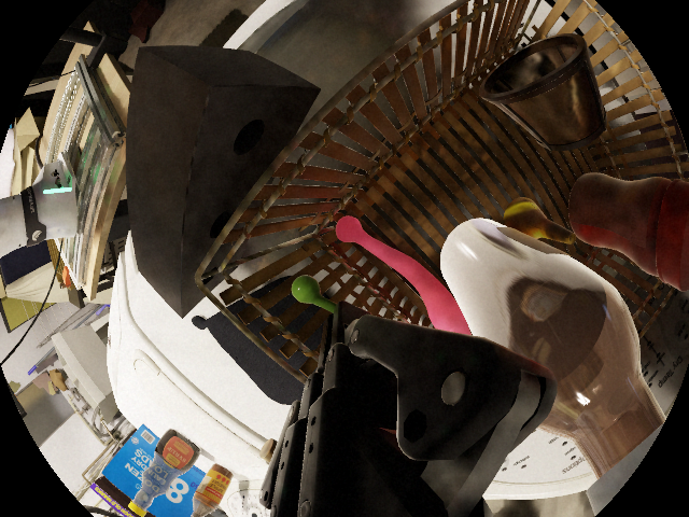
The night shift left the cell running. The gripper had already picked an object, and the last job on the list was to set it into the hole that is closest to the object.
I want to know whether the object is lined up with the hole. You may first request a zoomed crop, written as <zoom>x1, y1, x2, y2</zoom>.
<zoom>180, 160, 350, 330</zoom>
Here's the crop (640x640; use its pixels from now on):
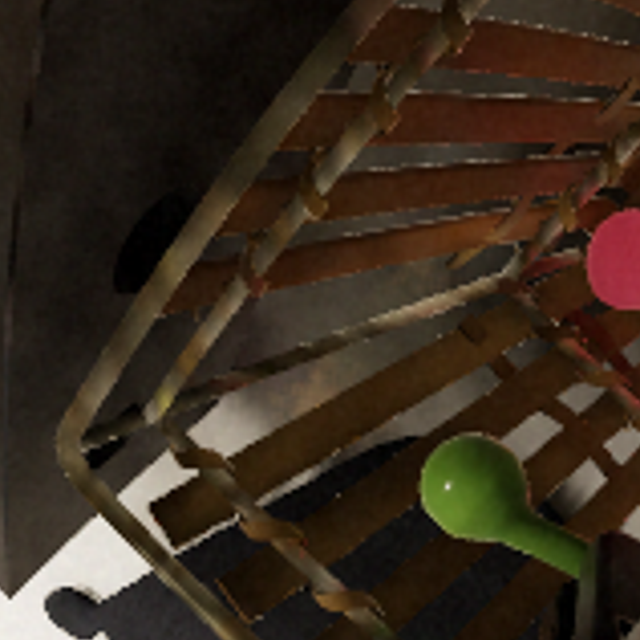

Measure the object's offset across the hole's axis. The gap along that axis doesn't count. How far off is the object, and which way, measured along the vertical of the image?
2.7 mm toward the top

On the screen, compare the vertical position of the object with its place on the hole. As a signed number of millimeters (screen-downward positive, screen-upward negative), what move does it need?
+2.7 mm

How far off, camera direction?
4.8 mm too close to the camera.

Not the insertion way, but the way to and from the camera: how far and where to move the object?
4.8 mm farther from the camera
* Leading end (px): x=432, y=452
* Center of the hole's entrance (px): x=157, y=241
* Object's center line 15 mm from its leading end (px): x=513, y=520
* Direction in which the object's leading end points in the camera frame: [-0.75, -0.65, -0.11]
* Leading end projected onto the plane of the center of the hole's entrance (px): x=159, y=219
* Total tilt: 3 degrees
